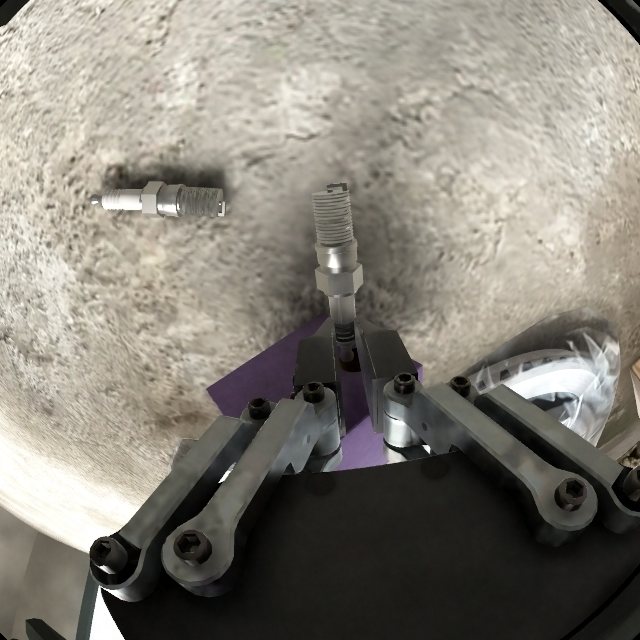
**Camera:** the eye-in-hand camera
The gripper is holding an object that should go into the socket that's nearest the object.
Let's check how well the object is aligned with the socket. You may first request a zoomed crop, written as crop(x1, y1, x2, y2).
crop(260, 230, 430, 400)
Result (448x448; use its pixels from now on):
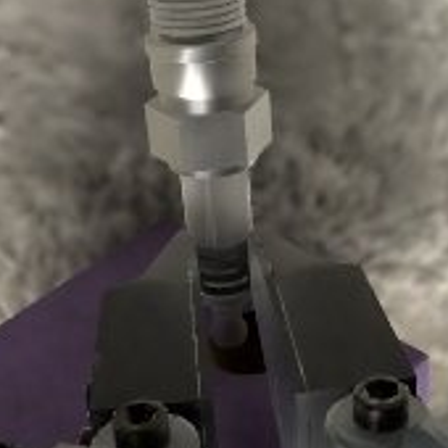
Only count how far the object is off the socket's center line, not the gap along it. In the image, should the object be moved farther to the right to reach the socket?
Yes
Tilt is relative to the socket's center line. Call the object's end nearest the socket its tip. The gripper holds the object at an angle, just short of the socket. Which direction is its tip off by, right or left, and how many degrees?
Left, 6 degrees
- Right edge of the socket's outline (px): (299, 331)
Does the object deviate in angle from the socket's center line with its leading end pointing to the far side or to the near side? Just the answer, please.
Near side
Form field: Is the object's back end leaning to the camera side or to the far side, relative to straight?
The back end leans 5° to the far side.
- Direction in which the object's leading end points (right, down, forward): [0.12, 0.86, 0.49]
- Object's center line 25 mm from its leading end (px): (217, 210)
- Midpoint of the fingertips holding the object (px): (218, 238)
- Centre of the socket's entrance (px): (253, 341)
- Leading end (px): (229, 338)
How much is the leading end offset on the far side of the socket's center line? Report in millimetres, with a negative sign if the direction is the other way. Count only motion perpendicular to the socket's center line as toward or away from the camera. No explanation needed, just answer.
0.5
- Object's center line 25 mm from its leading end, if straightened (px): (203, 221)
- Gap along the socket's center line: 1.4 mm
